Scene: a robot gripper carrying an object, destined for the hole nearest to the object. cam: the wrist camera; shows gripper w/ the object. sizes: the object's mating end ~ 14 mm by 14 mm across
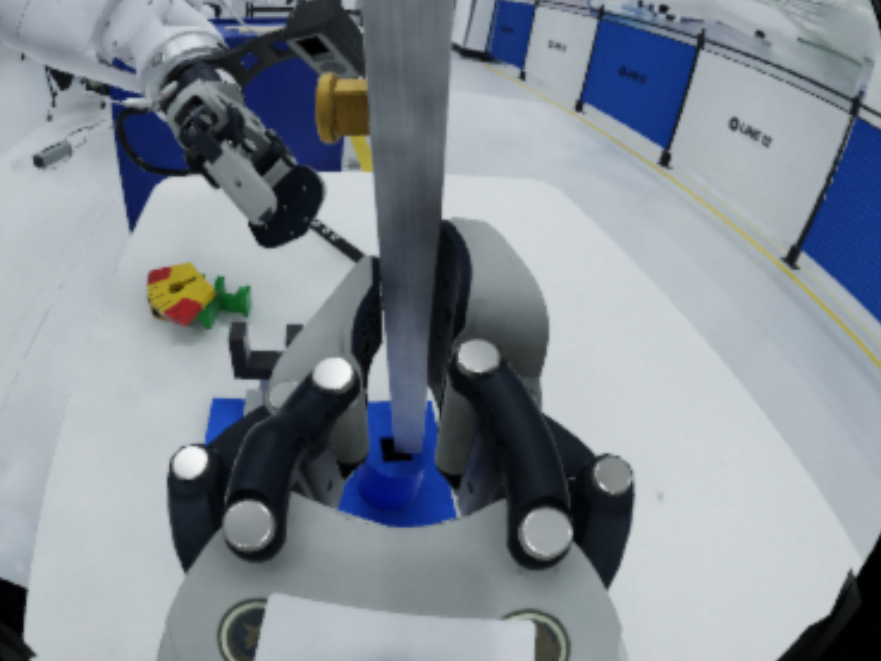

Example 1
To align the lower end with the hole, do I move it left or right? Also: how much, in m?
left, 0.0054 m

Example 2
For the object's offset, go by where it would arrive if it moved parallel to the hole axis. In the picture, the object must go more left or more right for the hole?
More left

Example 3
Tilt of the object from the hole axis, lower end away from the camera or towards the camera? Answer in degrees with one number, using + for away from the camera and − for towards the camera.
17

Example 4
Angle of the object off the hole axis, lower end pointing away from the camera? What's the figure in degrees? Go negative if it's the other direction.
17

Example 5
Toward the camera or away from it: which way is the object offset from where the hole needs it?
Away

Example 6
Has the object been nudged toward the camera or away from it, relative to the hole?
Away from it

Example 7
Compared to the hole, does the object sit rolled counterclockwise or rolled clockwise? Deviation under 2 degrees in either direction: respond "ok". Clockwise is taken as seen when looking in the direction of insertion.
clockwise

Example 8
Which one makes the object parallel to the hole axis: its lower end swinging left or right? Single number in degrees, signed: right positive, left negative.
-5

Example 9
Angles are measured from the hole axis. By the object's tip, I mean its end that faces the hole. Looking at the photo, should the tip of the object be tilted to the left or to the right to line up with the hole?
To the left.
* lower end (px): x=408, y=440
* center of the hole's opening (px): x=396, y=448
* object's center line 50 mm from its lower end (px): x=408, y=404
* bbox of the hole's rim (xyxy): [380, 436, 412, 461]
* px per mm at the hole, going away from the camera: 1.6
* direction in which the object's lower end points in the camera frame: [0.02, 0.62, 0.78]
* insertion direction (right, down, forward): [-0.13, 0.80, 0.58]
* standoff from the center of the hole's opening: 0.0044 m
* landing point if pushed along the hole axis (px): x=407, y=445
